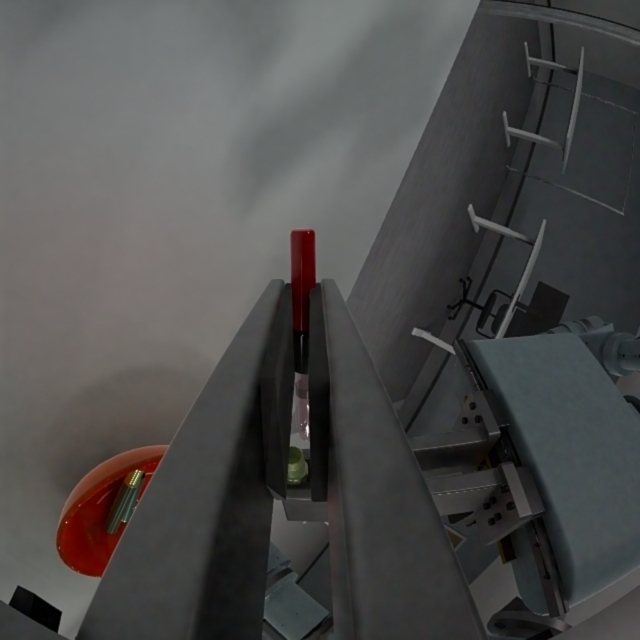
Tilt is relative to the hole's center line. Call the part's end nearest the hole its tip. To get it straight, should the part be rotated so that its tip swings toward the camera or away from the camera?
Away from the camera
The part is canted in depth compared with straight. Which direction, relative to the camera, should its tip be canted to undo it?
Away from the camera
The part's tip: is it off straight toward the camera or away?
Toward, by 12°.
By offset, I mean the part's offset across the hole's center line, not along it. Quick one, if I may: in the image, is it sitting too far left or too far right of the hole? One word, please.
right
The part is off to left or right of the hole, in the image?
Right
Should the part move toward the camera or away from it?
toward
